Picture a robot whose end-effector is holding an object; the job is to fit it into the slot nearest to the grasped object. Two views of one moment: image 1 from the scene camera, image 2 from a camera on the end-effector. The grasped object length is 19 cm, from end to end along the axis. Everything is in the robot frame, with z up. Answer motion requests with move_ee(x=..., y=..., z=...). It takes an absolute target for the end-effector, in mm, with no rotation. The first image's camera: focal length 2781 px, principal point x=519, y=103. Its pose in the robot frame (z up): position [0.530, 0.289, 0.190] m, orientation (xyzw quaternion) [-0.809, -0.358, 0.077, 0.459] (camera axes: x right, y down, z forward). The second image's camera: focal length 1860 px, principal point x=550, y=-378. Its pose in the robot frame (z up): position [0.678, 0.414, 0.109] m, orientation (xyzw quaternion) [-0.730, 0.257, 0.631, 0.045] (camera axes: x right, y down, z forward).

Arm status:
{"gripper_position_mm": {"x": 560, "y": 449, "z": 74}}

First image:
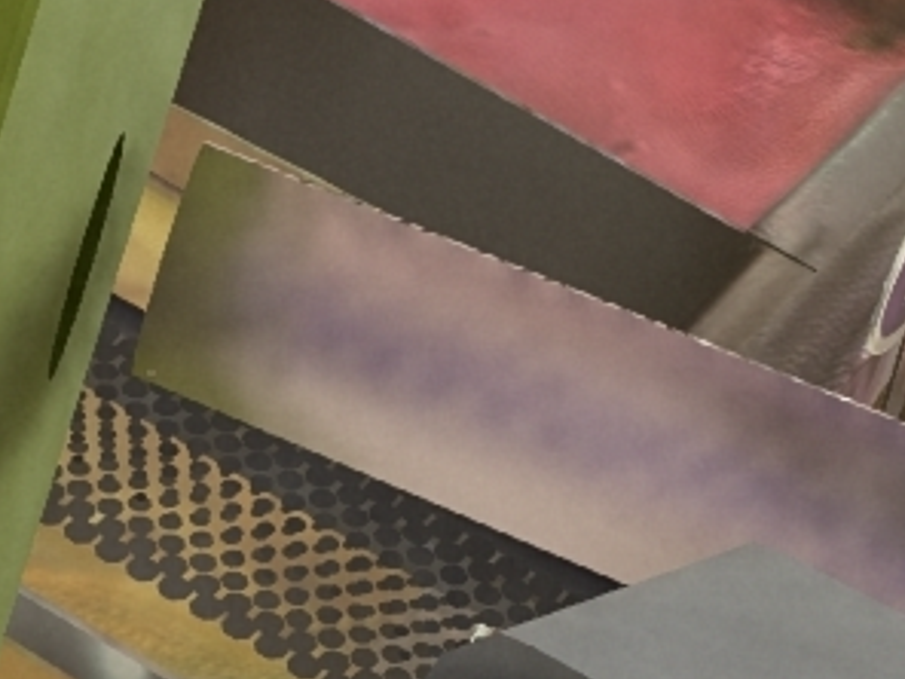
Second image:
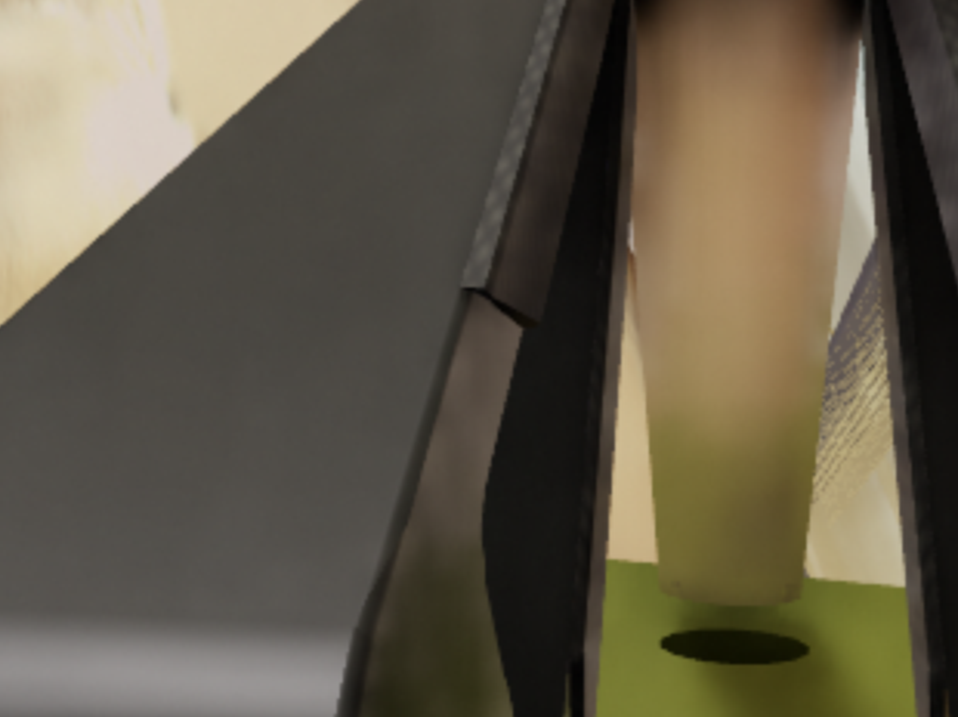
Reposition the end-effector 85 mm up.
move_ee(x=560, y=449, z=159)
